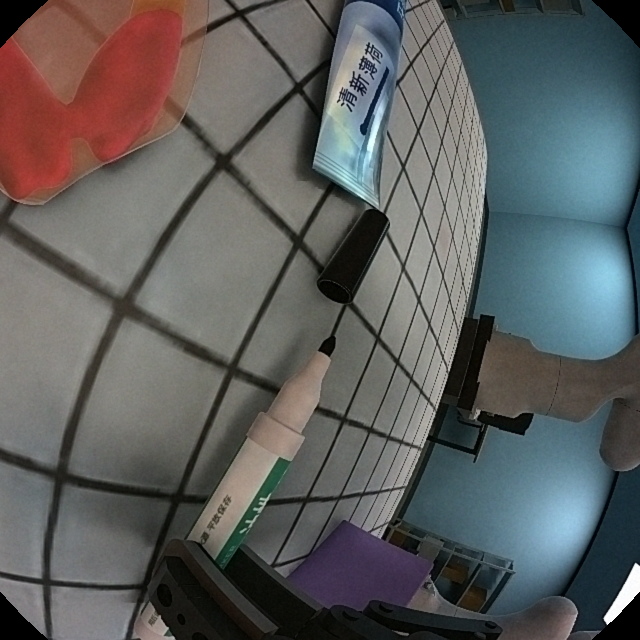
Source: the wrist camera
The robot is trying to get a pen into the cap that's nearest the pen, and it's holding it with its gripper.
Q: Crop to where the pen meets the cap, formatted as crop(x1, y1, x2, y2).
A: crop(270, 210, 440, 380)
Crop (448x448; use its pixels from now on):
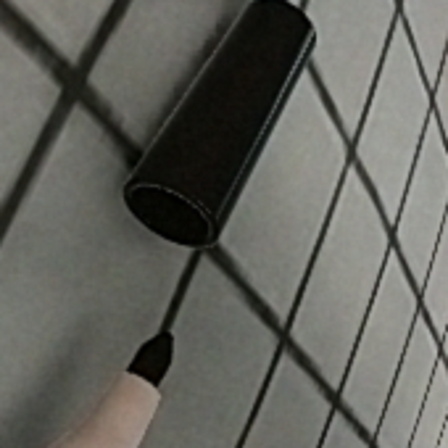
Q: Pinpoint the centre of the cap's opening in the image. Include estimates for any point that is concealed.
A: (169, 215)
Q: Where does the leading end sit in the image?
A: (167, 334)
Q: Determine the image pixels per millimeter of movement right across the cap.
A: 7.3
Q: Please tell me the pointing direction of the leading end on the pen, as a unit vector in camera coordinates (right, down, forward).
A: [0.48, -0.80, 0.35]
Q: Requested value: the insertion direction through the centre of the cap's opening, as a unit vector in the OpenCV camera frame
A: [0.47, -0.81, 0.36]
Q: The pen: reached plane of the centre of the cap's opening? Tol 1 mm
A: no
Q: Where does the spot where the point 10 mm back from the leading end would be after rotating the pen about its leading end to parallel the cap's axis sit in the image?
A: (128, 405)
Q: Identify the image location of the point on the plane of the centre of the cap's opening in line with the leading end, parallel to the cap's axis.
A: (229, 220)
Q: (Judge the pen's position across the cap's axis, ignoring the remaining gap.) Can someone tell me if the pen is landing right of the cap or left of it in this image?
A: It's landing right of it.
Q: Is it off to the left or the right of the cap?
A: right
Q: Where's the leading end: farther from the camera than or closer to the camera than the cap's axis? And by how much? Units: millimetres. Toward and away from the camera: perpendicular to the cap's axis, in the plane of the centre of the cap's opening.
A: 7.1 mm closer
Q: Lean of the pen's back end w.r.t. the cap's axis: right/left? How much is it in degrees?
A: 1 degree left
